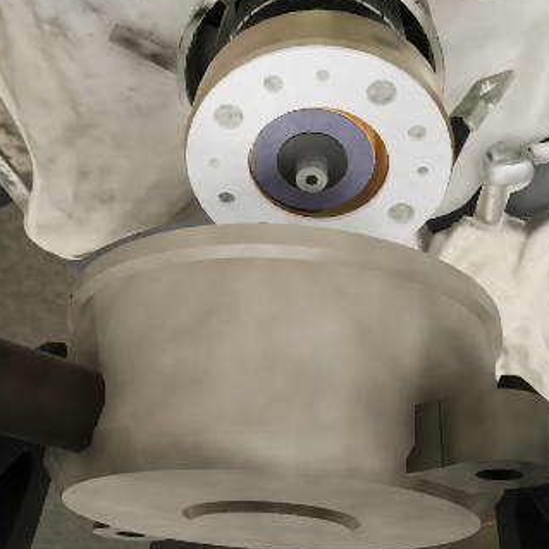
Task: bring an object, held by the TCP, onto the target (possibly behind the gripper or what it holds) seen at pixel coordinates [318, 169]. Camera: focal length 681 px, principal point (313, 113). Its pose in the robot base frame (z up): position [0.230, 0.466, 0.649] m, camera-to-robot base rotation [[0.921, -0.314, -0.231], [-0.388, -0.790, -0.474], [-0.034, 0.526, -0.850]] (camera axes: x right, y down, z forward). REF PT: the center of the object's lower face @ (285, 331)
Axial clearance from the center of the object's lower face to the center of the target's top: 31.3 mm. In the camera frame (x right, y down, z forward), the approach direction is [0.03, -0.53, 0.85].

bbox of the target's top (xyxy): [185, 49, 452, 266]
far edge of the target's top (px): (310, 266)
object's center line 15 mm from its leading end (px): (278, 428)
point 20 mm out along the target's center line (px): (315, 238)
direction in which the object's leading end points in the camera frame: [0.05, -0.77, 0.64]
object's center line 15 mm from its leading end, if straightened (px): (278, 413)
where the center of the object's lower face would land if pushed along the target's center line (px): (296, 209)
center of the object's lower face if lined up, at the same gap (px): (312, 288)

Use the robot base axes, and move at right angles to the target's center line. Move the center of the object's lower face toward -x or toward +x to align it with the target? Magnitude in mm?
8.1 mm +x

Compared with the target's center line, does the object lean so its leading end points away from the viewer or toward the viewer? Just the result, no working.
toward

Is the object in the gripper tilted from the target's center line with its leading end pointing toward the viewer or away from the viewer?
toward

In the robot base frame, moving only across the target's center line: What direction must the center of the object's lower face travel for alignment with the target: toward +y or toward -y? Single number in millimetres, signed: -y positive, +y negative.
-7.7

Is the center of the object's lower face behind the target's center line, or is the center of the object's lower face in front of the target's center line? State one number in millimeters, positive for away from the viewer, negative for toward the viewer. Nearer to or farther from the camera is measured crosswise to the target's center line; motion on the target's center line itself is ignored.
10.4

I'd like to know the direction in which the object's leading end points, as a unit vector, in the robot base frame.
[0.14, 0.28, -0.95]

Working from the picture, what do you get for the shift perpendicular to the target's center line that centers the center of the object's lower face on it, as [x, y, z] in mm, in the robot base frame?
[8.1, 7.7, 0.0]

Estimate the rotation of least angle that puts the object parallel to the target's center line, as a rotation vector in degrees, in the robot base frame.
[-17, 8, 0]
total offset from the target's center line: 11.1 mm
